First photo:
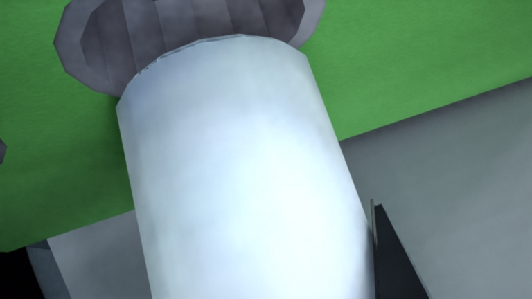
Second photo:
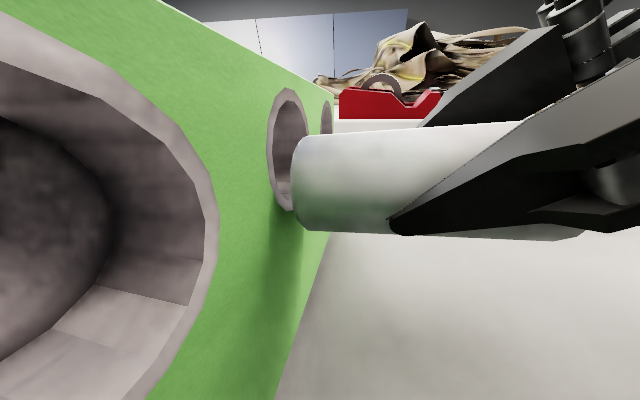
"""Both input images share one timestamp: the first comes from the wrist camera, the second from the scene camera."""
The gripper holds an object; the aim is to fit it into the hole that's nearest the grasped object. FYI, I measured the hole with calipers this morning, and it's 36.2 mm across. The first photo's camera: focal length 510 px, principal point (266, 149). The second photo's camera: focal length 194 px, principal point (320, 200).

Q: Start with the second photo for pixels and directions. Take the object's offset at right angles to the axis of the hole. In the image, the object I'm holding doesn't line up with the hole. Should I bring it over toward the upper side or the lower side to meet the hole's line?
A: upper
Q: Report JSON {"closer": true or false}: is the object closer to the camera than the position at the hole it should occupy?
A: {"closer": false}
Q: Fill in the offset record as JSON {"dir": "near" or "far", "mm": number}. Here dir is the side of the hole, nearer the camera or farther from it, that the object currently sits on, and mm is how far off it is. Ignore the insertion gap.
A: {"dir": "far", "mm": 1.1}
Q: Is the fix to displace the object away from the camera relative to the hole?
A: No
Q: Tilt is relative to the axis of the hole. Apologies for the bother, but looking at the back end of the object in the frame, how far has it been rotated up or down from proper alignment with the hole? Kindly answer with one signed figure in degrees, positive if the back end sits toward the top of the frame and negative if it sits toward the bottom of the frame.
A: +4°
